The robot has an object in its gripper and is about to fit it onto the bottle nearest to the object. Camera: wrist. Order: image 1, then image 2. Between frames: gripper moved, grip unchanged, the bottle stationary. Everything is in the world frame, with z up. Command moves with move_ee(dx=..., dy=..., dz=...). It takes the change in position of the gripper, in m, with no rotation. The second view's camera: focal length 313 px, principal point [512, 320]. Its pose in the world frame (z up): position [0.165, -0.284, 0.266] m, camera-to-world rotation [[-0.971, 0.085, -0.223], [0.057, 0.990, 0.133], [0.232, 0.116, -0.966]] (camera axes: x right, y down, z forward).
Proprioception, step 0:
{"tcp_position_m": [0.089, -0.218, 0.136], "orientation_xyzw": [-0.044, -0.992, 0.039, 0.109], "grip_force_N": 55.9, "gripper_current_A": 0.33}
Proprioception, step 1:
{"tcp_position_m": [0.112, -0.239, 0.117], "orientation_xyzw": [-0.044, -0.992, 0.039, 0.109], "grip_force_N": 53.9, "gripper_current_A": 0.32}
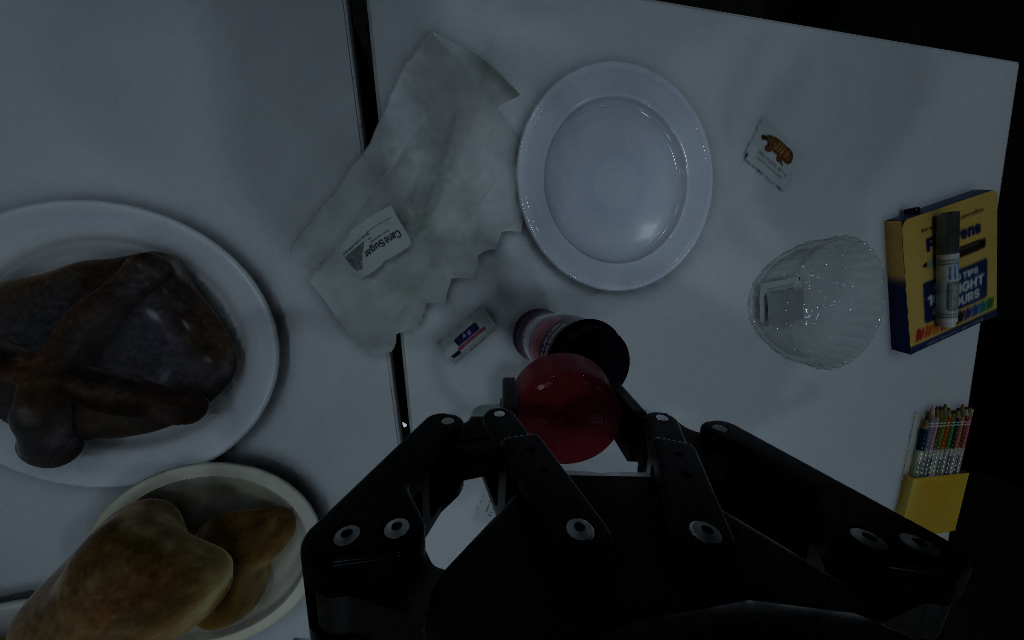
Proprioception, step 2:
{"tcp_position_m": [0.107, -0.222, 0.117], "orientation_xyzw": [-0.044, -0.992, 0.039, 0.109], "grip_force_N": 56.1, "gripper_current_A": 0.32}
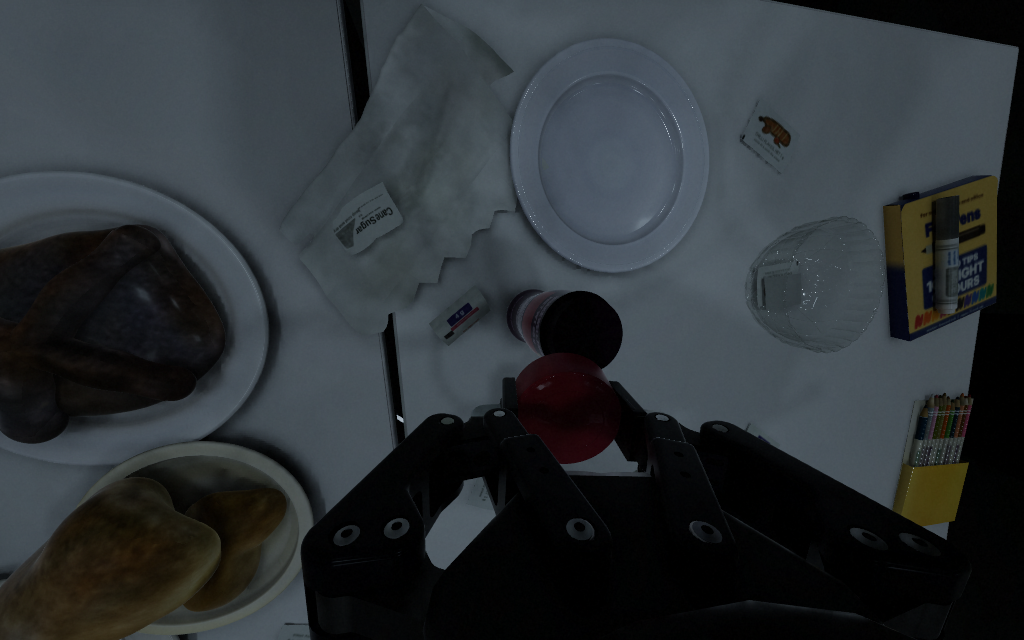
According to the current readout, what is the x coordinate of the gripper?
0.107 m
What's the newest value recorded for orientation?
[-0.044, -0.992, 0.039, 0.109]
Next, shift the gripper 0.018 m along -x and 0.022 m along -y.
move_ee(dx=-0.018, dy=-0.022, dz=0.000)
